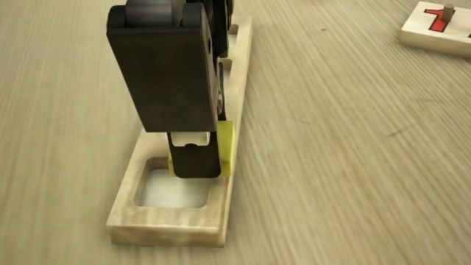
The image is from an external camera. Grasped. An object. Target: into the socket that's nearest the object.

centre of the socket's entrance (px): (175, 180)
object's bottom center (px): (204, 156)
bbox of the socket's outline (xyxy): [130, 156, 215, 208]
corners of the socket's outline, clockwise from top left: (147, 156), (215, 157), (205, 208), (130, 206)
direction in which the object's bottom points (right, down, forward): [0.06, 0.80, 0.60]
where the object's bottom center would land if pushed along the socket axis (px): (205, 167)
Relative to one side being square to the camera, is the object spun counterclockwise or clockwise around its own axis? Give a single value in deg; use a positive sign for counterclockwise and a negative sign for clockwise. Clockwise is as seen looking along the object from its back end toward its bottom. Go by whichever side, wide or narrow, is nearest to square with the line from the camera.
-11
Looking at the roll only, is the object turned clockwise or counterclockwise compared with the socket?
counterclockwise
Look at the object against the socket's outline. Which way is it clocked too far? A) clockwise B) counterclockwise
B
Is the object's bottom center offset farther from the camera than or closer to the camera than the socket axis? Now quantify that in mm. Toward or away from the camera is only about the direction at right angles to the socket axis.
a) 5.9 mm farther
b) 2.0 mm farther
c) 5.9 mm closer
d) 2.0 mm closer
a
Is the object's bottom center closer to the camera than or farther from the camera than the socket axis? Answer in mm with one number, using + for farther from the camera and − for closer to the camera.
5.9
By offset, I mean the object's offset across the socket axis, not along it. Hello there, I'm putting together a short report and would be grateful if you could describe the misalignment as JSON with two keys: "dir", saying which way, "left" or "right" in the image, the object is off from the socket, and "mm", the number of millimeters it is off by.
{"dir": "right", "mm": 16.3}
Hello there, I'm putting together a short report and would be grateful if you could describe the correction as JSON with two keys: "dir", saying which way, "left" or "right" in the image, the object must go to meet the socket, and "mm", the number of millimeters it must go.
{"dir": "left", "mm": 16.3}
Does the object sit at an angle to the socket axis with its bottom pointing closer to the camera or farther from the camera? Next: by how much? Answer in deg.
2° closer
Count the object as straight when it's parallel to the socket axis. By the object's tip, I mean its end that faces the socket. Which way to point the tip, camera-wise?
Away from the camera.
